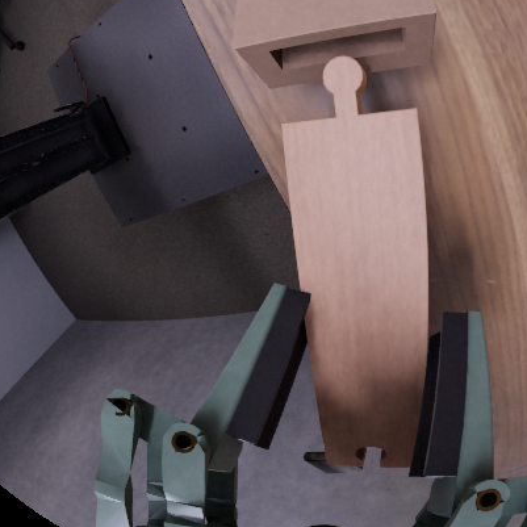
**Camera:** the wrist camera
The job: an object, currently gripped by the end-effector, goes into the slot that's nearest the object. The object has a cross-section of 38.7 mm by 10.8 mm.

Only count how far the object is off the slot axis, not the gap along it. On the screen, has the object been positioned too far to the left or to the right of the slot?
It has been positioned too far to the right.
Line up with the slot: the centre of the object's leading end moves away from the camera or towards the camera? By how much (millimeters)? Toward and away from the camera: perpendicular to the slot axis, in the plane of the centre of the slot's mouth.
1 mm away
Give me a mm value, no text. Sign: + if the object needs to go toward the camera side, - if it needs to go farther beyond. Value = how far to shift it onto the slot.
-1
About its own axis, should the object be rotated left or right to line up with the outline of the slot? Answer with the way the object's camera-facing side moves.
Right
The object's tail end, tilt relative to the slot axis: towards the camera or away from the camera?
Away
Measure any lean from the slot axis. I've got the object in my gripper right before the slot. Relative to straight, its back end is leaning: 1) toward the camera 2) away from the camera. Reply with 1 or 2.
2
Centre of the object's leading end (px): (343, 59)
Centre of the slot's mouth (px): (339, 49)
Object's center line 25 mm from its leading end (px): (352, 144)
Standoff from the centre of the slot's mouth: 4 mm
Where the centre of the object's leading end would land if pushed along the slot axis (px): (341, 47)
